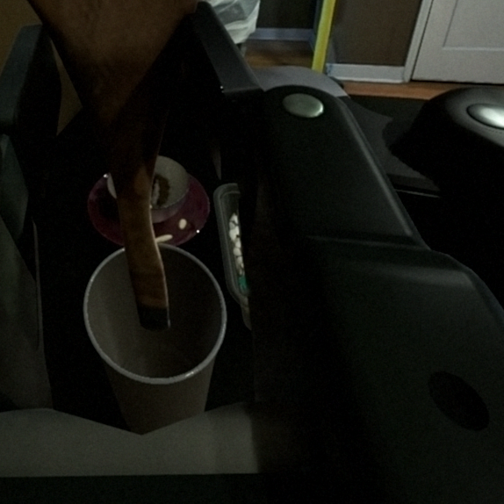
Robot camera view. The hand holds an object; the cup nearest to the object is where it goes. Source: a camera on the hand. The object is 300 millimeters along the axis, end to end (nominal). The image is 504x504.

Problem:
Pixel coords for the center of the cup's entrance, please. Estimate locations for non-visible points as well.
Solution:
x=152, y=299
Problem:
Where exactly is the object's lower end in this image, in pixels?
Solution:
x=156, y=327
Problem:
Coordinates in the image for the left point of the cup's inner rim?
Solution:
x=86, y=300
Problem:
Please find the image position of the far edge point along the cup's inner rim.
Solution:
x=148, y=244
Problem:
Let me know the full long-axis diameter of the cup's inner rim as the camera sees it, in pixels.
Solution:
139 px
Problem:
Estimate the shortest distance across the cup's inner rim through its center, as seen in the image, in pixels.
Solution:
130 px
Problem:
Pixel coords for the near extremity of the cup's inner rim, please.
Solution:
x=158, y=378
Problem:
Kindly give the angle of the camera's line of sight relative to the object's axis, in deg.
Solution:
15.0 deg
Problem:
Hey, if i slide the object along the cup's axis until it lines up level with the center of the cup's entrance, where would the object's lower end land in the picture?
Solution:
x=157, y=328
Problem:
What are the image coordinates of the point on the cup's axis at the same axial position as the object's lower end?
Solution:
x=152, y=298
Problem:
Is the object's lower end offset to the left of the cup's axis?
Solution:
no
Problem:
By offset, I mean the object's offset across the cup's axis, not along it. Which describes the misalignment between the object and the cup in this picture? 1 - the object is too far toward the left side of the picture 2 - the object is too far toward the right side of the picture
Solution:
2
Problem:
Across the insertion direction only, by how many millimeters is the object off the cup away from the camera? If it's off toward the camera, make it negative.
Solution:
-19 mm
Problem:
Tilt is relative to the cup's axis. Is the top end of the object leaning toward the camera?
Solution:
Yes
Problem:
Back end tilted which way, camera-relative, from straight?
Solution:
Toward the camera.
